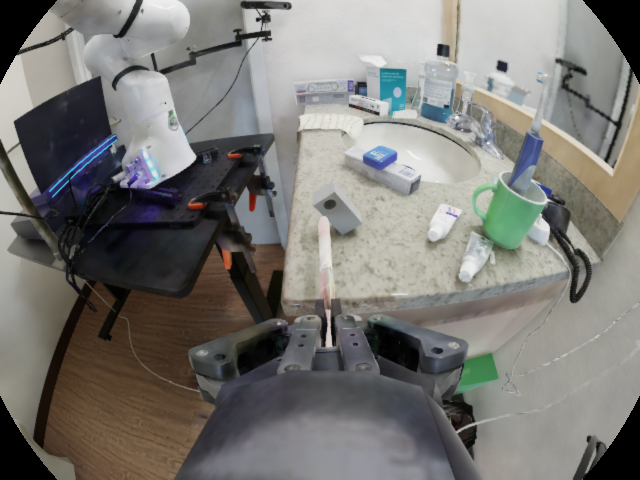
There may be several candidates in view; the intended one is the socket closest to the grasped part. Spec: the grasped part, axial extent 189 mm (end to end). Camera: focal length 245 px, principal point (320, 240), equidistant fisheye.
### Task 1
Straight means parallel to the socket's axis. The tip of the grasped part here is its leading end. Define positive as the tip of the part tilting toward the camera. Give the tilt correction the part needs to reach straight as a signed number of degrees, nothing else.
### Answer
2.5
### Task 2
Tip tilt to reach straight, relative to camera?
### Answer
2.5° toward the camera.
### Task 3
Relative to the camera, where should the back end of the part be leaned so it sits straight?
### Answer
Away from the camera
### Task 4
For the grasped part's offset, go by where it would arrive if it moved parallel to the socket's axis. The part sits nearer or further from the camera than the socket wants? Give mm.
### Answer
Further, 4 mm.
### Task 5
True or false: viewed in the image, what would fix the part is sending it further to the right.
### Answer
True
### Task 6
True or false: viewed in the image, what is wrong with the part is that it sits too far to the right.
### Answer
False
